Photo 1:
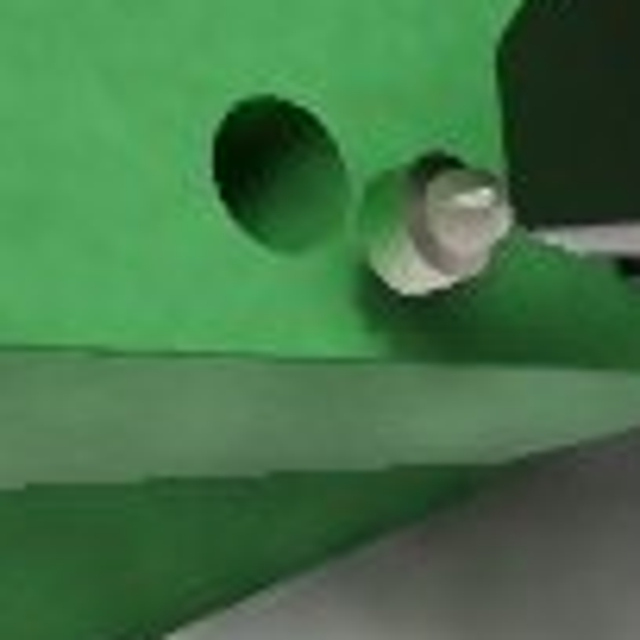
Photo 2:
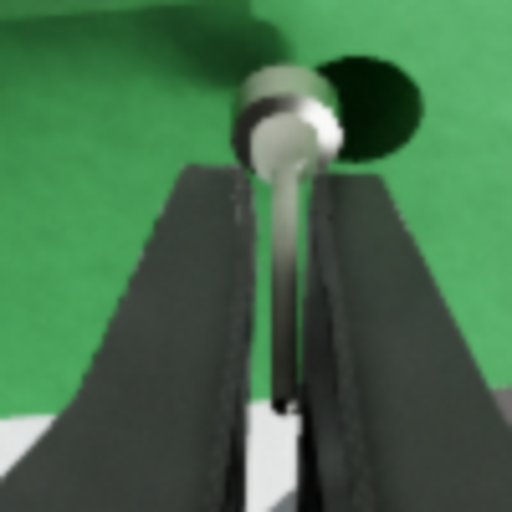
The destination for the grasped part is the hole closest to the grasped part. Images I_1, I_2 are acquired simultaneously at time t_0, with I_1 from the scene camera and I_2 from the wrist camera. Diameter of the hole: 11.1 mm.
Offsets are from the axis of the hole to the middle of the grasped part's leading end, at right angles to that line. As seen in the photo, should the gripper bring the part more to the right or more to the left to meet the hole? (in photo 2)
It should bring it more to the right.
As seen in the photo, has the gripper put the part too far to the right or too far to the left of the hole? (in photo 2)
It has put it too far to the left.
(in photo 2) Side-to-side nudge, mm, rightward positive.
5.6 mm
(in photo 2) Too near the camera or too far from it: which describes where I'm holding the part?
Too near the camera.
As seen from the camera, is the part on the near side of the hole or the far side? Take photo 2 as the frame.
near
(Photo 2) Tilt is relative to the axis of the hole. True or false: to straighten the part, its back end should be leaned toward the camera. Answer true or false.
false
